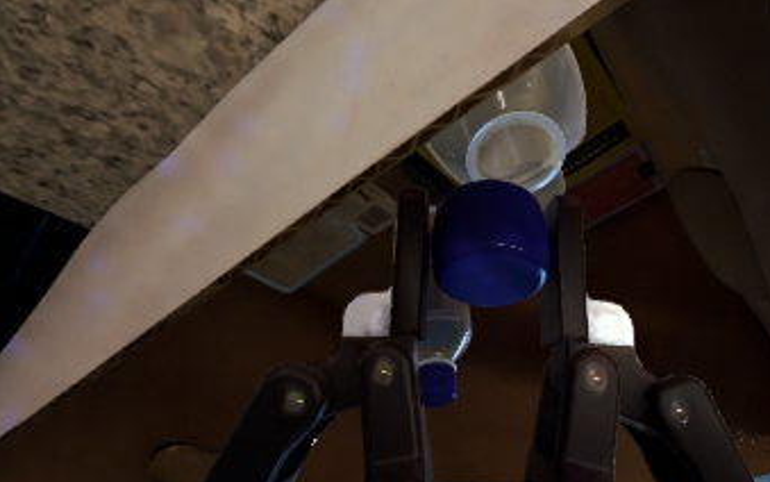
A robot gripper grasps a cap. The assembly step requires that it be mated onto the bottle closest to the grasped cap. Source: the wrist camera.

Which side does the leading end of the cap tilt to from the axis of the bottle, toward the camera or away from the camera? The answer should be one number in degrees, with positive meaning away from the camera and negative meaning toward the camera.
-5
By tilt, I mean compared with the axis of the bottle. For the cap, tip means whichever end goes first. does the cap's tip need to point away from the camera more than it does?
yes
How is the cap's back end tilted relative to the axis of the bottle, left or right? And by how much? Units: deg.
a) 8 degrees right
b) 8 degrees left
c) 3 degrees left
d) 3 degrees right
b
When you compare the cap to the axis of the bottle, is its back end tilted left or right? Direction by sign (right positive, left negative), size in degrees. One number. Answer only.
-8
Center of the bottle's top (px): x=527, y=193
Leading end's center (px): x=488, y=215
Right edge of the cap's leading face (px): x=541, y=207
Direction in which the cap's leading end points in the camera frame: [0.00, -0.78, 0.62]
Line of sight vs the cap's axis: 50 degrees
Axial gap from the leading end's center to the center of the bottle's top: 7.5 mm
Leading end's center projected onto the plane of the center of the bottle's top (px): x=484, y=198
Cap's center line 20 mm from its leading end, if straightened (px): x=500, y=269
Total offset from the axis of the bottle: 13.0 mm
